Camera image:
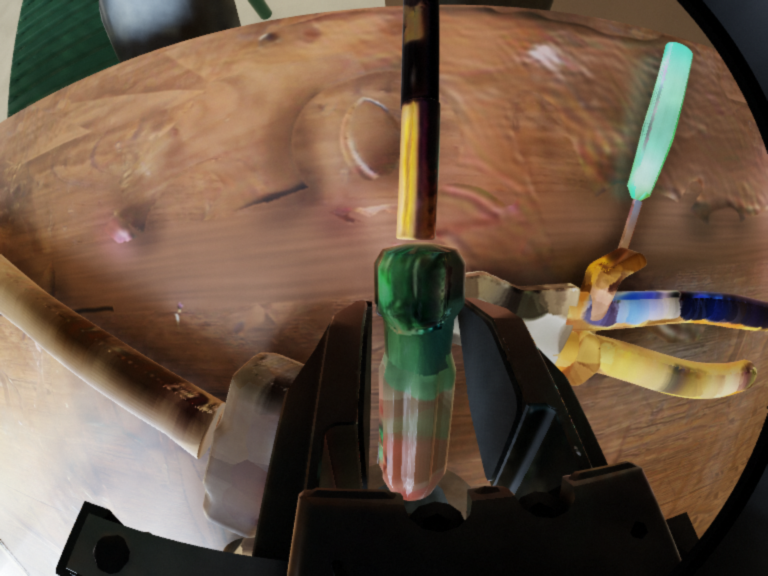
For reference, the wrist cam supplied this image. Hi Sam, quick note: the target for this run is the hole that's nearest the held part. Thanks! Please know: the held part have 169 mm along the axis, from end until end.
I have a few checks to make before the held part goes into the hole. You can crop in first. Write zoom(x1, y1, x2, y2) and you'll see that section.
zoom(220, 240, 550, 570)
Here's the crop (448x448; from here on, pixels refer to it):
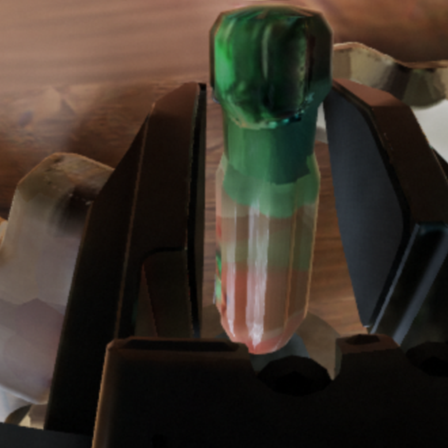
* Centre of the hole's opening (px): (259, 355)
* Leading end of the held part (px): (259, 335)
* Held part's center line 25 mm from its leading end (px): (264, 259)
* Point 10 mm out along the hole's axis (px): (263, 329)
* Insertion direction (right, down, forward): [-0.07, 0.97, 0.23]
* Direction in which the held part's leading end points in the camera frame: [-0.01, 0.97, 0.23]
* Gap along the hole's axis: 7.0 mm
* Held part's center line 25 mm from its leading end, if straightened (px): (270, 259)
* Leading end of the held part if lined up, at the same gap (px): (261, 337)
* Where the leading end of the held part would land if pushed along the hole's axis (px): (257, 353)
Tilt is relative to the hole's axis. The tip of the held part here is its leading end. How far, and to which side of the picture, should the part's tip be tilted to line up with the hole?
3° to the left
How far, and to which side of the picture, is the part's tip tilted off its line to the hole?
3° to the right
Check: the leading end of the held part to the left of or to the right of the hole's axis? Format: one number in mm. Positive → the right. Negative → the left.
-0.6
